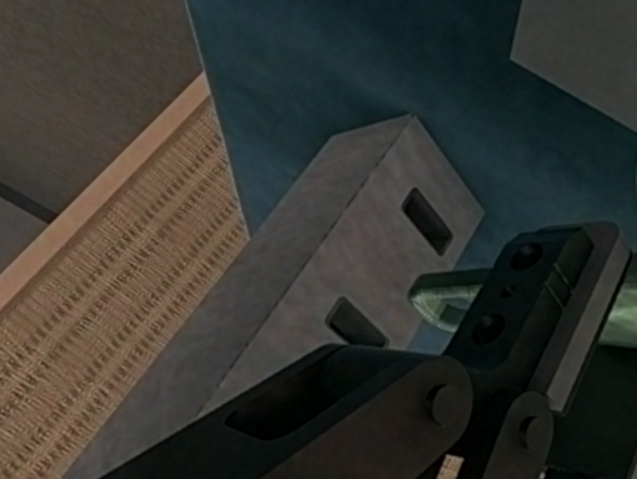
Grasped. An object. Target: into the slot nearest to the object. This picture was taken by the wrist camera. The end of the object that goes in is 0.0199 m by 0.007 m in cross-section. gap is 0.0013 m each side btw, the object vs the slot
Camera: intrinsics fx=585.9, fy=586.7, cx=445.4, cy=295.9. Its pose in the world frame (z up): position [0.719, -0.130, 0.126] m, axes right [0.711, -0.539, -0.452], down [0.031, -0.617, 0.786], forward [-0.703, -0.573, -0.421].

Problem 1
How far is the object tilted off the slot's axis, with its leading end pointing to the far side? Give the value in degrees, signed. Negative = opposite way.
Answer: +1
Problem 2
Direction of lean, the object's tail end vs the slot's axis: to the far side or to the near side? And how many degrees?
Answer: 1° to the near side
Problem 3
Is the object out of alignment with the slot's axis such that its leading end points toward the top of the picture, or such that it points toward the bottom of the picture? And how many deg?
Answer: 1° down
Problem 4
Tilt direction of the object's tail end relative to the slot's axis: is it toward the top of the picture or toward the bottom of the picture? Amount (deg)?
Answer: 1° up
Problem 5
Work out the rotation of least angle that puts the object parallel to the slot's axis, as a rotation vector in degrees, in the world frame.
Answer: [0, 0, -1]
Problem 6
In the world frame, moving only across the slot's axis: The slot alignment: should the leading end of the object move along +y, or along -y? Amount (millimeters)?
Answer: 6.5 mm -y
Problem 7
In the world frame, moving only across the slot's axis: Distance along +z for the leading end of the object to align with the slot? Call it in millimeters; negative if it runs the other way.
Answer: +8.5
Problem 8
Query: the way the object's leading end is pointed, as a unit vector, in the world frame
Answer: [-1.00, -0.02, 0.01]
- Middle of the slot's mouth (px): (358, 332)
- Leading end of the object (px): (419, 301)
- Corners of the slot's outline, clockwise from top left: (343, 298), (387, 340), (372, 365), (327, 323)
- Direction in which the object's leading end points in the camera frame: [-0.70, -0.01, 0.71]
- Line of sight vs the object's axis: 42°
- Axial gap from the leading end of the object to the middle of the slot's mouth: 27.4 mm
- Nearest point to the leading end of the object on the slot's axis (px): (418, 340)
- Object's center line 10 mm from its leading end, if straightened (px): (444, 303)
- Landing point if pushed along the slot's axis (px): (359, 298)
